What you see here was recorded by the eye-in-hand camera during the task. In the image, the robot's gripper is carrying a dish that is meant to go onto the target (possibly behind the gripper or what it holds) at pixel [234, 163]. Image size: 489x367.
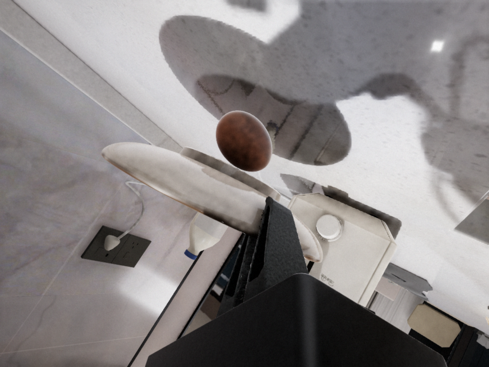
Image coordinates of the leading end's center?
(233, 172)
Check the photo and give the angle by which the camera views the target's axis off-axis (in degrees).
79.2
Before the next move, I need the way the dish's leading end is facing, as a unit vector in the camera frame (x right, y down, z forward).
[0.45, -0.89, 0.07]
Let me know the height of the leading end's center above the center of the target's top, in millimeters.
7.3
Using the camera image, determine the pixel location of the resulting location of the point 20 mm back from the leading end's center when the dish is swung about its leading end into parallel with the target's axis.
(220, 192)
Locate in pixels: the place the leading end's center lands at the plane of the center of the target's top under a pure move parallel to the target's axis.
(238, 164)
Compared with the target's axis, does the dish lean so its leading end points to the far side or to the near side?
near side
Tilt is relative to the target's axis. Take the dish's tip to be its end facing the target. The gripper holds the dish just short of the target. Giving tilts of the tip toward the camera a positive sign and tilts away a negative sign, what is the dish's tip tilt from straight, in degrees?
+4.1°
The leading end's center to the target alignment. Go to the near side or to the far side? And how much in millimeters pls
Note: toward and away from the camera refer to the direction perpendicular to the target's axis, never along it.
Can't tell exactly from this view: somewhere between 7.0 mm to the near side and 12.0 mm to the far side. I'd look again from closer, or from another side.
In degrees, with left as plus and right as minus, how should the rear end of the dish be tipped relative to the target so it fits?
+6.1°
